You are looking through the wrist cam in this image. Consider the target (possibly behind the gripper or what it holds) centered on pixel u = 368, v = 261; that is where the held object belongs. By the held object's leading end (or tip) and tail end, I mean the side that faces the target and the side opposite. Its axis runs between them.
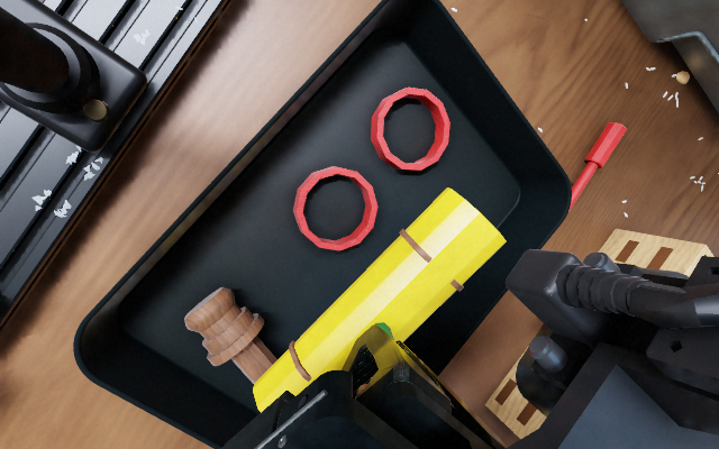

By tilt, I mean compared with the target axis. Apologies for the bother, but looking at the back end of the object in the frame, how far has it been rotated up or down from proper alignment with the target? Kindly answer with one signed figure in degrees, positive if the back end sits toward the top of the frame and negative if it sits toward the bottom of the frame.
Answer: -4°
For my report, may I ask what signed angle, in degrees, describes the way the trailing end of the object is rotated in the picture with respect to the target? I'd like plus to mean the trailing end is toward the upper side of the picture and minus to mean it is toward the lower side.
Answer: -4°
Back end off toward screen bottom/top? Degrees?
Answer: Toward screen bottom, 4°
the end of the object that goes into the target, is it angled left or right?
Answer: right
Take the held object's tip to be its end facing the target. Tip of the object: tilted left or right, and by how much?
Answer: Right by 13°
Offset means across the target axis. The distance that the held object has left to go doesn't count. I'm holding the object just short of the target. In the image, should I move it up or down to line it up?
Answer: up
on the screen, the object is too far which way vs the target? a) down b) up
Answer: a
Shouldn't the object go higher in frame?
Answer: Yes
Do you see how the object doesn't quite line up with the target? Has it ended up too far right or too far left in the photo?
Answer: It's ended up too far left.
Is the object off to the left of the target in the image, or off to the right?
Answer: It's off to the left.
